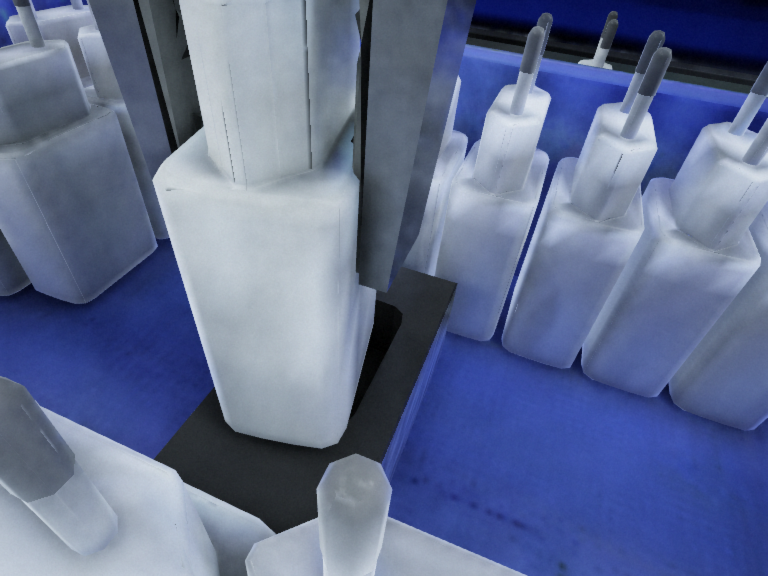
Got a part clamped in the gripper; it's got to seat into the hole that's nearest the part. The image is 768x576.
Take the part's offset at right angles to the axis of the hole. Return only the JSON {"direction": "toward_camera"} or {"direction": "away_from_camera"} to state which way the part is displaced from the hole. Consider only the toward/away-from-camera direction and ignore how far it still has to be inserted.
{"direction": "toward_camera"}
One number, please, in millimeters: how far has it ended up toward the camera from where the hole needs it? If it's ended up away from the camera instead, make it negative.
+6.8 mm
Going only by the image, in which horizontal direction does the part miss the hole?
Leftward
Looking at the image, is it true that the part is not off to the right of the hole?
Yes
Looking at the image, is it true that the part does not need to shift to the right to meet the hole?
No
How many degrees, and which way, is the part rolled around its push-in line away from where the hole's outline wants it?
12° counterclockwise.
